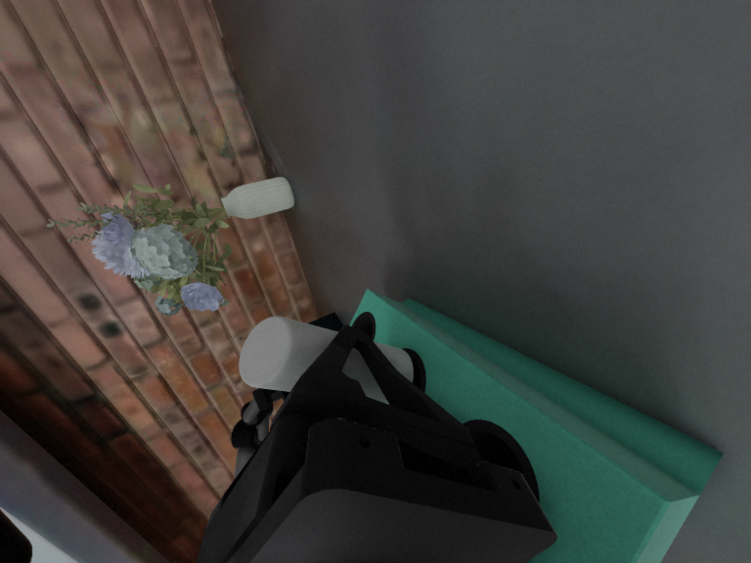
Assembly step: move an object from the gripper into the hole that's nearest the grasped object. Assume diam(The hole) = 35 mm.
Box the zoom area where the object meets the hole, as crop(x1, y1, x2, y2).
crop(170, 210, 440, 480)
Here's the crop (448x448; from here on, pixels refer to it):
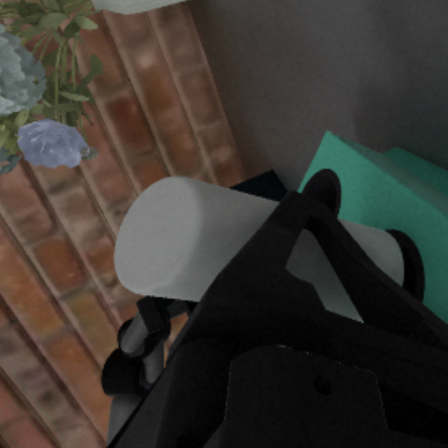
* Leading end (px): (374, 274)
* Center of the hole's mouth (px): (383, 285)
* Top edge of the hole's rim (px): (391, 239)
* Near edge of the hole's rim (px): (415, 293)
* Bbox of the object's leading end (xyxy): [347, 230, 405, 323]
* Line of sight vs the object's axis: 50°
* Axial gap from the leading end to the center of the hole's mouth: 5.0 mm
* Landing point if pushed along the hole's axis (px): (384, 277)
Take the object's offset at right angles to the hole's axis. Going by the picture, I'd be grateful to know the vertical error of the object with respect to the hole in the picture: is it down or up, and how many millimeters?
Up, 3.0 mm
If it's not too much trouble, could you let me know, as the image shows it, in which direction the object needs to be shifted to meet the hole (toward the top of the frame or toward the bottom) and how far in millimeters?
Toward the bottom of the frame, 3.0 mm
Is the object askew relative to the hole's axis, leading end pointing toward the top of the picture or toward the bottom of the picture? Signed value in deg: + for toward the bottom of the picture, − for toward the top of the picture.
-1
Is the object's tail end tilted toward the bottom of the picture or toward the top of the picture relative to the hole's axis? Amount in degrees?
Down, 1°
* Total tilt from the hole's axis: 1°
